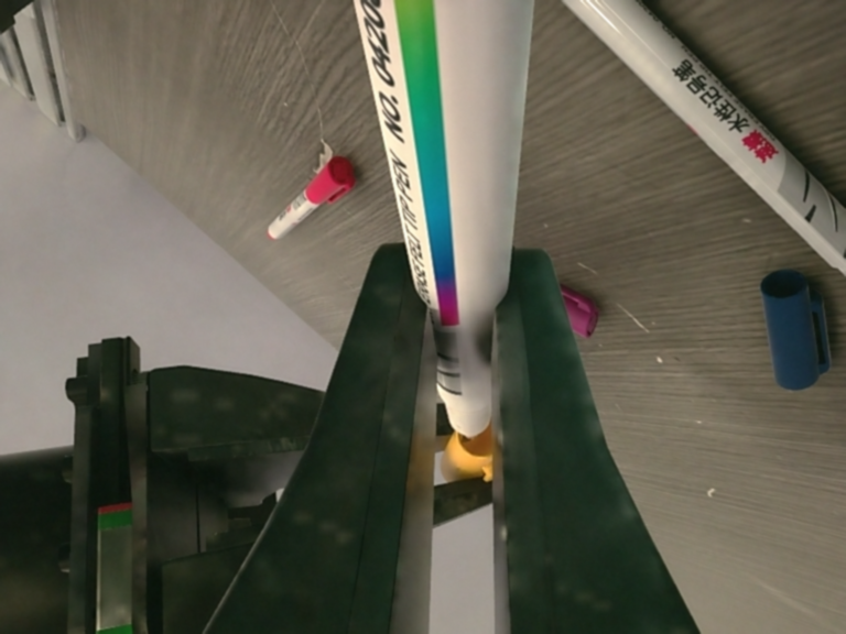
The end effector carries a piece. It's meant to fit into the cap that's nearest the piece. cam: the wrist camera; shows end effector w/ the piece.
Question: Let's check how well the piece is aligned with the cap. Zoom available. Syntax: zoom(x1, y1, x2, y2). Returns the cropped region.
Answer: zoom(400, 380, 520, 500)
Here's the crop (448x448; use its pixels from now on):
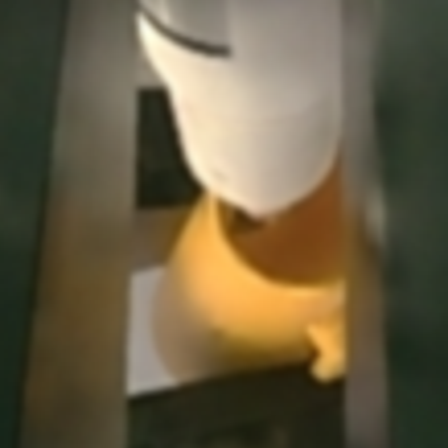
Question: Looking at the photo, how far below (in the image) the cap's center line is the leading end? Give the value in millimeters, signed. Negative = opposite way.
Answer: 0.4
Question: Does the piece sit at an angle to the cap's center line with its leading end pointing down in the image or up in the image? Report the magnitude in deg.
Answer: 1° down
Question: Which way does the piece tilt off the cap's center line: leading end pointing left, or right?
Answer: right
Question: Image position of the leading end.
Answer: (265, 205)
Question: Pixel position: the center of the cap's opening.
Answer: (302, 203)
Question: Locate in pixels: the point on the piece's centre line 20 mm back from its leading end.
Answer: (259, 112)
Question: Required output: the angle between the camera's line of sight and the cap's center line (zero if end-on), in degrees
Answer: 15
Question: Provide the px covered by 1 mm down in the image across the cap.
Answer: 17.1
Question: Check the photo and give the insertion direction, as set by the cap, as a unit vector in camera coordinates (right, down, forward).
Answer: [-0.05, 0.39, 0.92]
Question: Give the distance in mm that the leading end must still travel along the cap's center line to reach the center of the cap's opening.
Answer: Can't tell exactly from nearly end-on: about 0 to 10 mm. A side view would help.
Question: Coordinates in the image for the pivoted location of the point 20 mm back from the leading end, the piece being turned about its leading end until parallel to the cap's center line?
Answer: (311, 117)
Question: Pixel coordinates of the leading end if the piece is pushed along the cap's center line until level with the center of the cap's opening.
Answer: (262, 209)
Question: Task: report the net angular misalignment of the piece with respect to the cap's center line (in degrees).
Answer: 7
